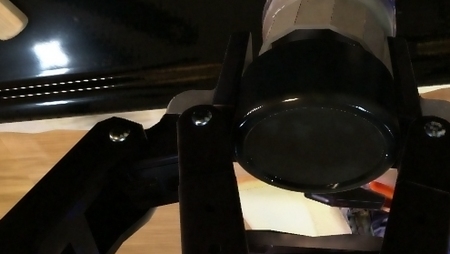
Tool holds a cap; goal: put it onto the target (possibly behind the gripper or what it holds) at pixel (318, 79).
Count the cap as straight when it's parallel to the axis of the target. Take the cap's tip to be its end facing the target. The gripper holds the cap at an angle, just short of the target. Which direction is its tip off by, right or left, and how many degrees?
Left, 7 degrees

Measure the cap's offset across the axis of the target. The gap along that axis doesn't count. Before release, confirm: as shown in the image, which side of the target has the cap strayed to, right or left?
Right

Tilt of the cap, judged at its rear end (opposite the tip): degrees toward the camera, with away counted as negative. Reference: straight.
-9°

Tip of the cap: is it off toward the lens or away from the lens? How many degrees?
Toward the lens, 9°

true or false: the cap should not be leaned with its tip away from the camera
false
